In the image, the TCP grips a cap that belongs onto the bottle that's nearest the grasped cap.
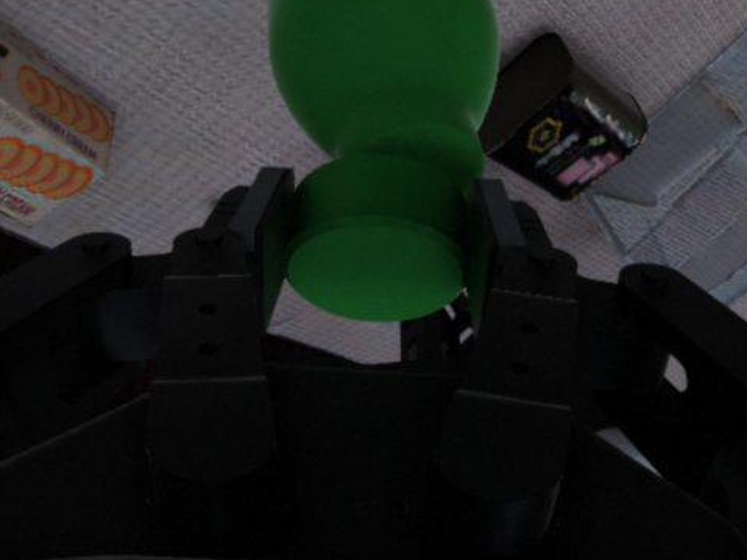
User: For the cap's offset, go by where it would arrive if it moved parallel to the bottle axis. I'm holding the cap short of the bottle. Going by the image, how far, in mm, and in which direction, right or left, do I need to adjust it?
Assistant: 9.3 mm, right
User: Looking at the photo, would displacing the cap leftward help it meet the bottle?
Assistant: No
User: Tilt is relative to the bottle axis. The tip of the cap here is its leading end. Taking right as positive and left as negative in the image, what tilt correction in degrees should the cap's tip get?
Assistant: -10°
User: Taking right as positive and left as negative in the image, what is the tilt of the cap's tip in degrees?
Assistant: 10°
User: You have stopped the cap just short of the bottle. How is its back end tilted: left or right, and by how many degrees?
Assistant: Left, 10°
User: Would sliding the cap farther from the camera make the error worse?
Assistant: Yes
